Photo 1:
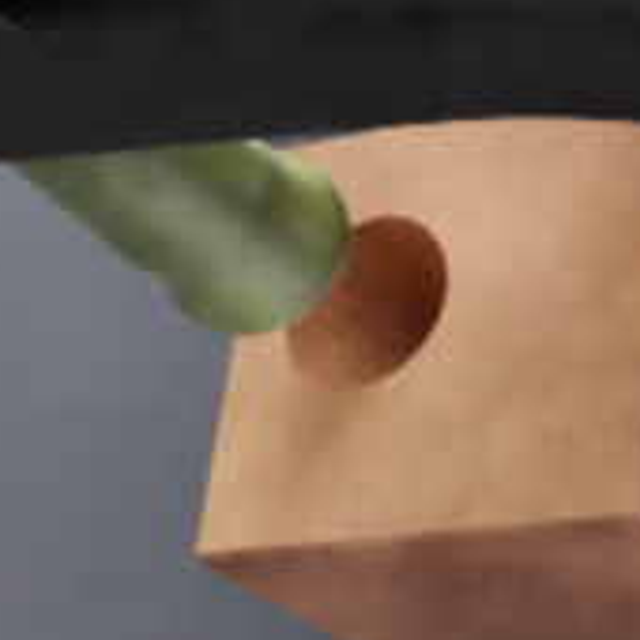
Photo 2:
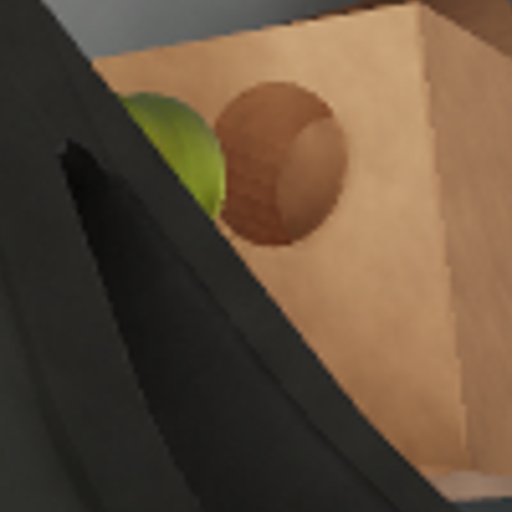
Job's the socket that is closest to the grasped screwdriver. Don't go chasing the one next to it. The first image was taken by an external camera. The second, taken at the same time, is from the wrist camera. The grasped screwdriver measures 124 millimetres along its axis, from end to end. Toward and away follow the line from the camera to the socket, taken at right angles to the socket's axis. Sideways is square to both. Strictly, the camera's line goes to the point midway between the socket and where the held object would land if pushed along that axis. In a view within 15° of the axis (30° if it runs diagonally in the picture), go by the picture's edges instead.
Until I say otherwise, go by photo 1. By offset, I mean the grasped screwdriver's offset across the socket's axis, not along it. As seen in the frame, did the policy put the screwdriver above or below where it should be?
Below

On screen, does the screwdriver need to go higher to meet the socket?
Yes

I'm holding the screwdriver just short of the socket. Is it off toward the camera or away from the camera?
It's off toward the camera.

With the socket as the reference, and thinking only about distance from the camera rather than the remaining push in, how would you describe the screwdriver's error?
Closer to the camera than the target

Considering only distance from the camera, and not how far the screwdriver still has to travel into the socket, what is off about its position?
It is too close to the camera
